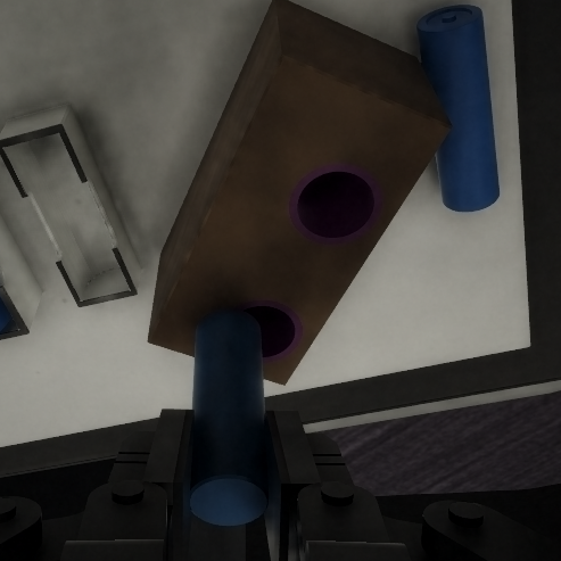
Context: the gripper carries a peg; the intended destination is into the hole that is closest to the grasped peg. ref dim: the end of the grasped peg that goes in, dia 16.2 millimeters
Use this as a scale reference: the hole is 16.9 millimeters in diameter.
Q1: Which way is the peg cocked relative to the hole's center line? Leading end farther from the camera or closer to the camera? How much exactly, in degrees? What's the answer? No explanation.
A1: 1 degree closer

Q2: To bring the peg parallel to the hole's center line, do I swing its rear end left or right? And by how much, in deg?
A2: 1 degree left

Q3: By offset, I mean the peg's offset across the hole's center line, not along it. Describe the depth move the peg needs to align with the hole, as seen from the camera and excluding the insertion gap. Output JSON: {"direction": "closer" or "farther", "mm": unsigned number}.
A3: {"direction": "farther", "mm": 2}
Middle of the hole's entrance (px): (261, 332)
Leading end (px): (228, 332)
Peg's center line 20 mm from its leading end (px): (228, 390)
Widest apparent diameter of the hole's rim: 68 px
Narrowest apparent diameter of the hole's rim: 51 px
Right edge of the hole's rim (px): (295, 332)
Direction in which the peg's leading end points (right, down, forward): [-0.01, -0.61, 0.79]
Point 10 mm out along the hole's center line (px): (262, 359)
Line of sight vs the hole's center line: 41 degrees
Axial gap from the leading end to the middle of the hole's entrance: 2 mm
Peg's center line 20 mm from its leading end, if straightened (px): (227, 389)
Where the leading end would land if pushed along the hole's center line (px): (228, 326)
